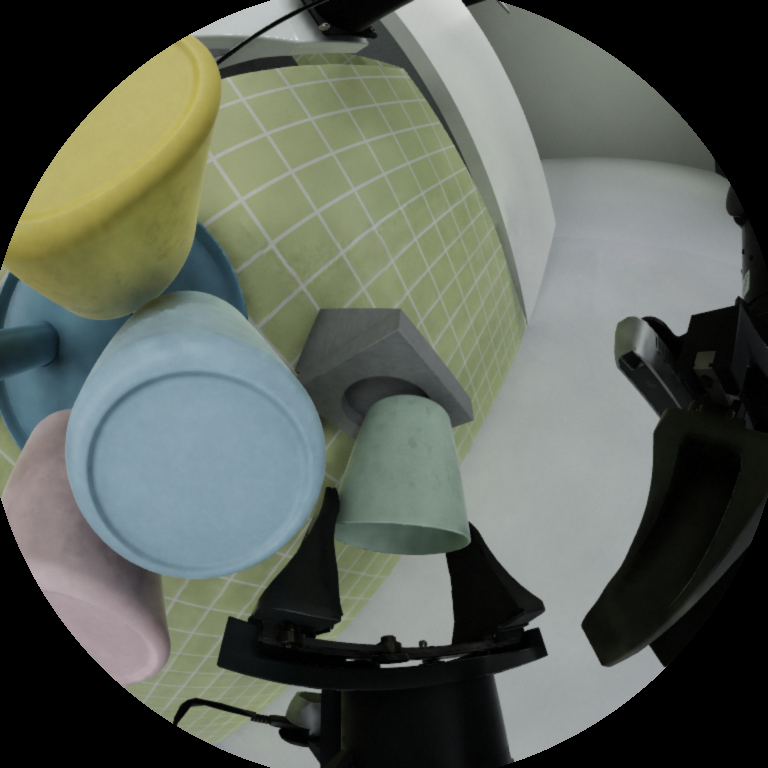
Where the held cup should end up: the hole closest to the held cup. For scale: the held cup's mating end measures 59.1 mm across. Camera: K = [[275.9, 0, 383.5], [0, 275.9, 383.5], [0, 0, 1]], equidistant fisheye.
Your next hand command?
Shift the held cup 14.9 mm left and 5.5 mm toward the camera. Then push it straight in.
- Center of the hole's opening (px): (386, 409)
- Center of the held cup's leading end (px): (407, 420)
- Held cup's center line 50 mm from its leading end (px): (402, 488)
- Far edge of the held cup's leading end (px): (404, 441)
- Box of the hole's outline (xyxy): [341, 376, 432, 434]
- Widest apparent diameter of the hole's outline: 91 px
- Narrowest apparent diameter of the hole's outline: 58 px
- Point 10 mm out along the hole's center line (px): (384, 421)
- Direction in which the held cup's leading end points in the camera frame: [0.11, -0.71, 0.70]
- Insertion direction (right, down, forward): [0.10, -0.72, 0.69]
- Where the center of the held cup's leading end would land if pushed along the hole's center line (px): (407, 415)
